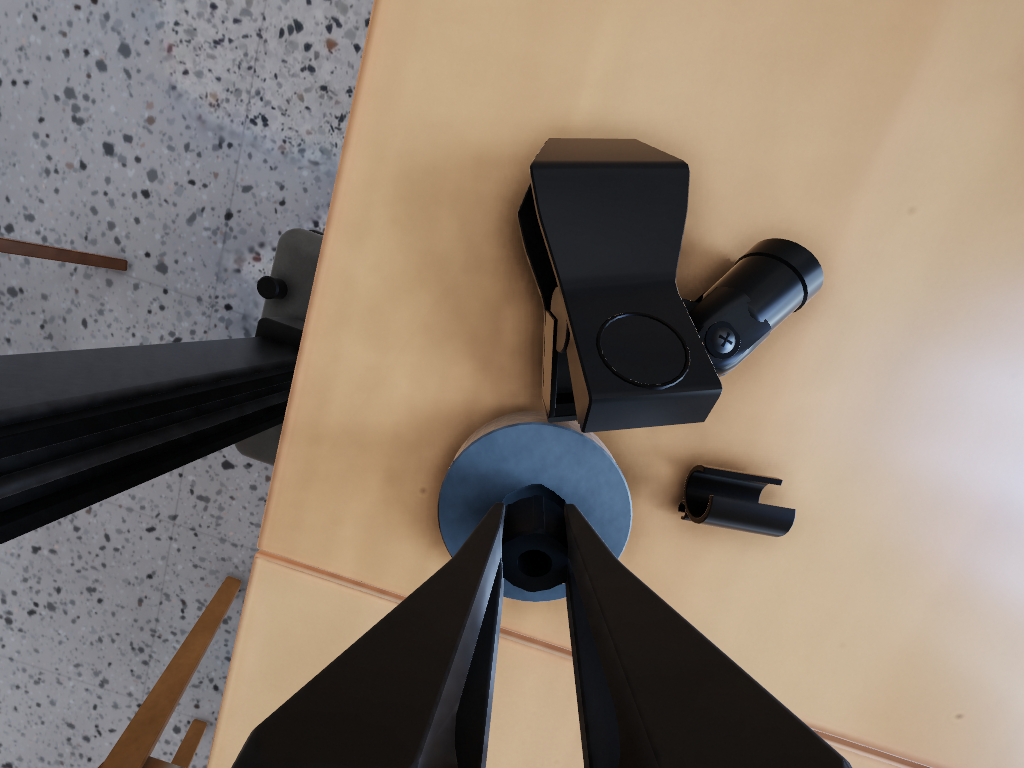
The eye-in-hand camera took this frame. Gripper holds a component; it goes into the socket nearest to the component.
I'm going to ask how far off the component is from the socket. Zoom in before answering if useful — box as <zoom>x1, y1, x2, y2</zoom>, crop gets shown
<zoom>480, 440, 620, 580</zoom>
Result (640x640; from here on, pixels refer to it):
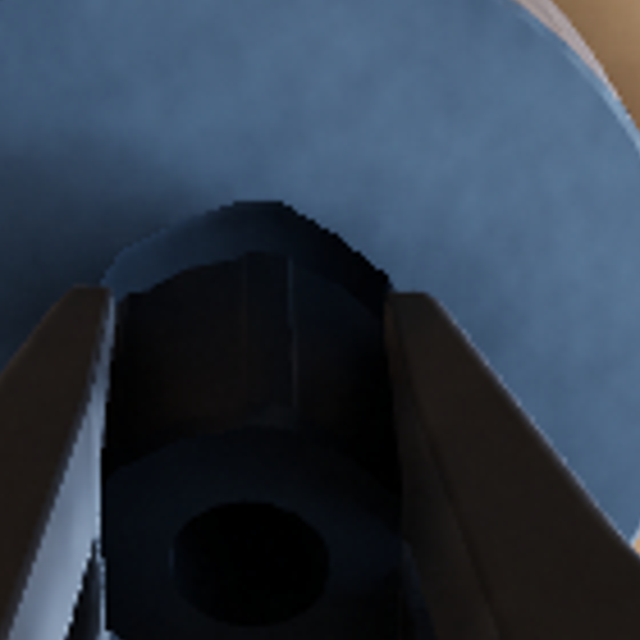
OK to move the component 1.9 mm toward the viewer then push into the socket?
Not yet. That move goes the wrong way. Tilt the component's back end 10 degrees toward the viewer, pivoting on its leading end. Shift the component 1.9 mm away from the viewer. Then push it straight in.
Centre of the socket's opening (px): (246, 352)
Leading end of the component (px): (248, 378)
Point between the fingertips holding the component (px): (248, 362)
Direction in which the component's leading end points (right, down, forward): [0.05, -0.34, 0.94]
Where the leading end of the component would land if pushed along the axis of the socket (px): (247, 327)
